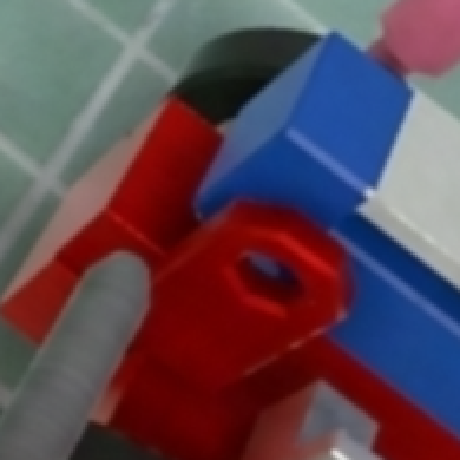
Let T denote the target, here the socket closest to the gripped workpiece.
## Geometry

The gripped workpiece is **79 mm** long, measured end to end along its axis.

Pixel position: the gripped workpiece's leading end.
[131, 264]

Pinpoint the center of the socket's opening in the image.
[266, 285]

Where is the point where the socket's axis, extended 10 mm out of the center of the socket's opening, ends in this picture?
[238, 347]

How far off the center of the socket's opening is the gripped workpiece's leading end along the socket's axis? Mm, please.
14.1 mm

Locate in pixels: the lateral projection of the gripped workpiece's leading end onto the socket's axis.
[226, 374]

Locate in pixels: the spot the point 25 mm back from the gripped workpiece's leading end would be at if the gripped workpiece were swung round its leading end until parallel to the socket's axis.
[32, 444]

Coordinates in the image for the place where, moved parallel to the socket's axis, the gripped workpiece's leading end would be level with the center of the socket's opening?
[177, 179]

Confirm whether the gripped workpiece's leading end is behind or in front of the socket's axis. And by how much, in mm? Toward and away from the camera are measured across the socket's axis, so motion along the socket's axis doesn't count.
In front, 10.5 mm
